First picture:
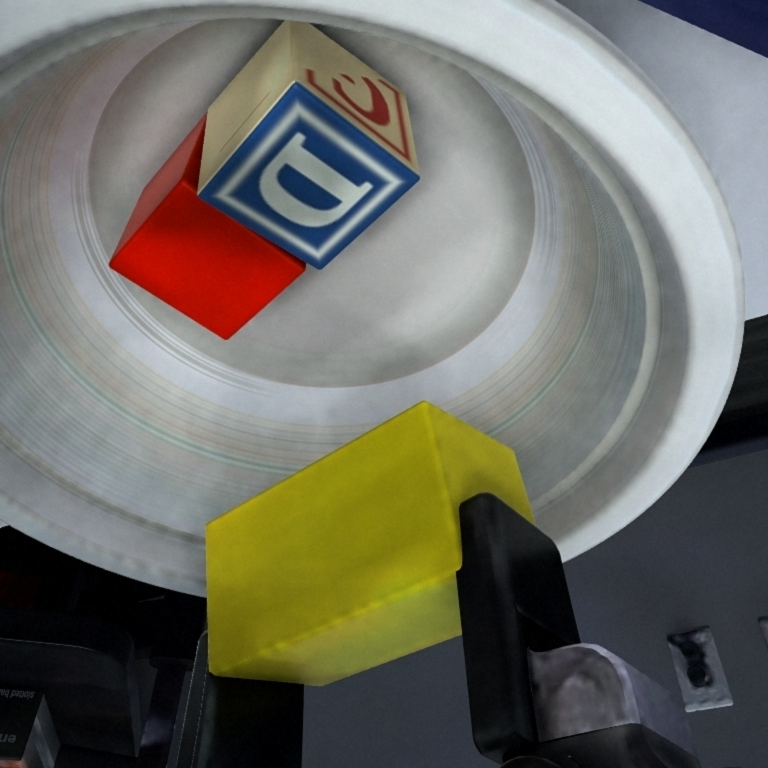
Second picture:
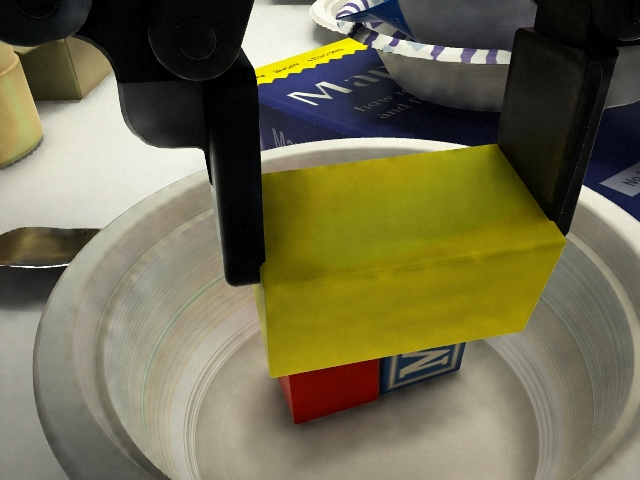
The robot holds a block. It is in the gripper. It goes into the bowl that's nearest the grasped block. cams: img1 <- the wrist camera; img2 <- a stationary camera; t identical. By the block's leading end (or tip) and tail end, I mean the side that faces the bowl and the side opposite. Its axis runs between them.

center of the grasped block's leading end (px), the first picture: (356, 486)
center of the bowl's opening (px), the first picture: (286, 410)
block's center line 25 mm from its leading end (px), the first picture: (375, 616)
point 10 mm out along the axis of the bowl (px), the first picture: (279, 454)
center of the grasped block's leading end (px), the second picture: (381, 300)
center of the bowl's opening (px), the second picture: (358, 270)
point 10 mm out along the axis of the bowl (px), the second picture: (357, 237)
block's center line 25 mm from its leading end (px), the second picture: (395, 221)
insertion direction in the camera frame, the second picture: [0.05, 0.82, 0.56]
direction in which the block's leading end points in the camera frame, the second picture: [-0.03, 0.67, 0.74]
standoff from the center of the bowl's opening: 5.9 mm
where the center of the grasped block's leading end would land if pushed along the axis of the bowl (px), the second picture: (381, 320)
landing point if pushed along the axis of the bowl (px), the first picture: (357, 461)
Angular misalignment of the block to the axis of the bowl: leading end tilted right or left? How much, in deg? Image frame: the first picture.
left, 11 degrees
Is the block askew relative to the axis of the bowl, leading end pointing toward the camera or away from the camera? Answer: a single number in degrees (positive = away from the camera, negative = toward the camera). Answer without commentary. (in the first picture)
-8
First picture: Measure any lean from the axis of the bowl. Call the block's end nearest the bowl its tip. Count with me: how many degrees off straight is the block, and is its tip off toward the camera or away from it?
8 degrees, toward the camera.
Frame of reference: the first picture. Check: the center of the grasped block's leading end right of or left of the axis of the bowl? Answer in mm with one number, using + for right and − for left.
14.3
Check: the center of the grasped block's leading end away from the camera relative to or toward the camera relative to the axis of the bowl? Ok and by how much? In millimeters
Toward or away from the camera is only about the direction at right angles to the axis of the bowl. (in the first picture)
away, 13.1 mm
